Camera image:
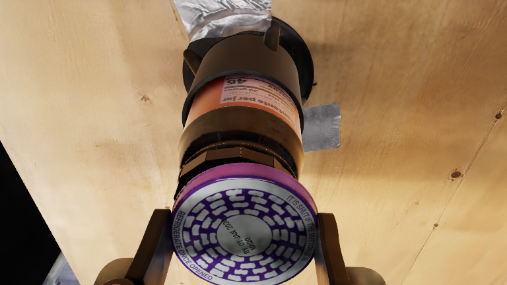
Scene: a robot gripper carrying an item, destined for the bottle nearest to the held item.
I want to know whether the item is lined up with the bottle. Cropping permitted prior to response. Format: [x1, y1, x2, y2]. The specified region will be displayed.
[80, 55, 310, 285]
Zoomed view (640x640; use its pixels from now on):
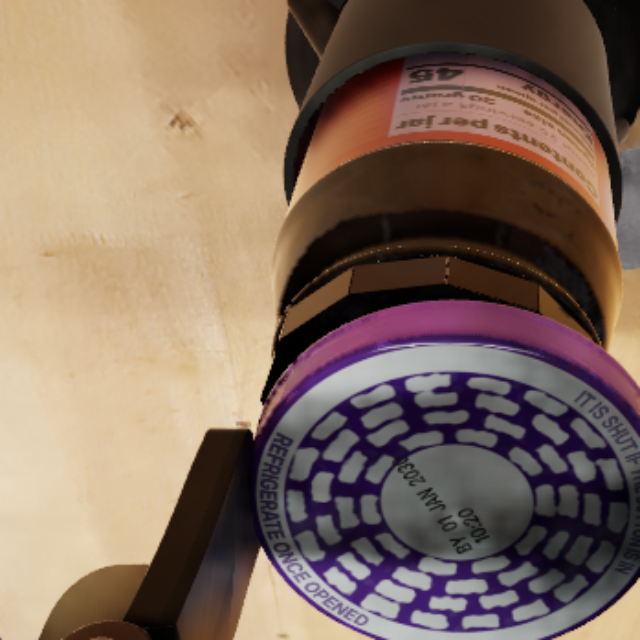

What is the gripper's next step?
Tilt the item's tail end 10.5 degrees further from the camera, pivoting on its leading end. Shift the item 5 mm to the left. Then guide it straight on.
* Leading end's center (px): (459, 474)
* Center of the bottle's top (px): (432, 414)
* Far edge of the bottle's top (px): (426, 518)
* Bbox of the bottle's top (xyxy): [262, 283, 603, 519]
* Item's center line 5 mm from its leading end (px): (457, 495)
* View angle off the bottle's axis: 48.3 degrees
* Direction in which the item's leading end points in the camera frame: [0.02, -0.45, 0.89]
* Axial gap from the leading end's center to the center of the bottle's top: 13 mm
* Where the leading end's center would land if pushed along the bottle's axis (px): (462, 415)
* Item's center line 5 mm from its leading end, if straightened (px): (457, 499)
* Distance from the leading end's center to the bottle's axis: 5 mm
